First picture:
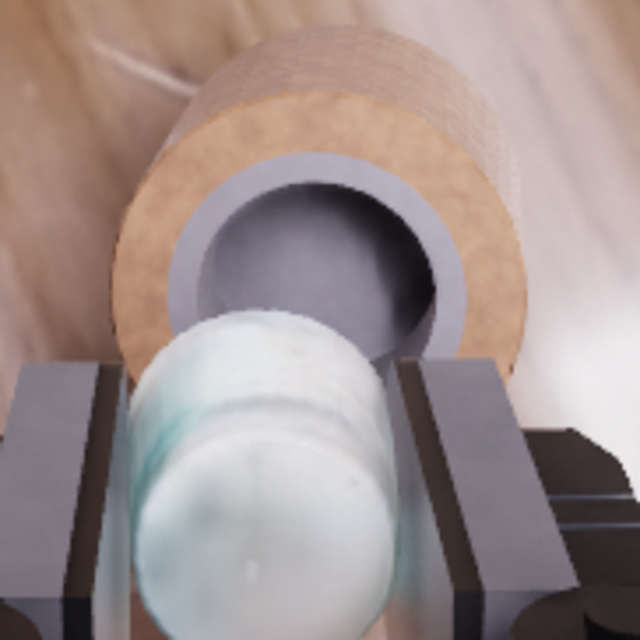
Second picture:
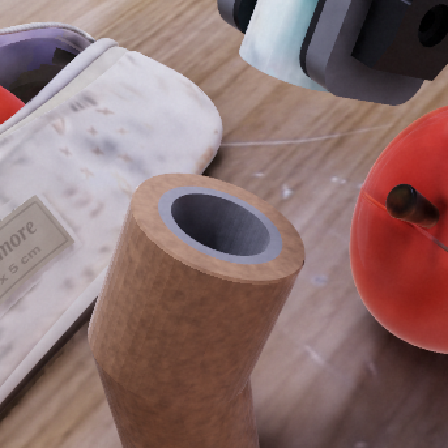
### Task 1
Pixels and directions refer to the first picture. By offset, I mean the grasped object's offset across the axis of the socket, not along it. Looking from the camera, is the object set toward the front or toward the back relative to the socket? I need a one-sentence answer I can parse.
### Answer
It is set toward the back.

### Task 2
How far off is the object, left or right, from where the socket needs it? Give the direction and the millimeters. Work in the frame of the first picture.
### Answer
1.4 mm left

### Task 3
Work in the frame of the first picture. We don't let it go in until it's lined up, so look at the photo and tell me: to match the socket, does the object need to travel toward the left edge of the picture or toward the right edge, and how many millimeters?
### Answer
Toward the right edge, 1.4 mm

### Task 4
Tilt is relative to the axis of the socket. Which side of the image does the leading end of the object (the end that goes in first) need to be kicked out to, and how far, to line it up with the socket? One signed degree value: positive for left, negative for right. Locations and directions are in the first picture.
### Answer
-6.6°
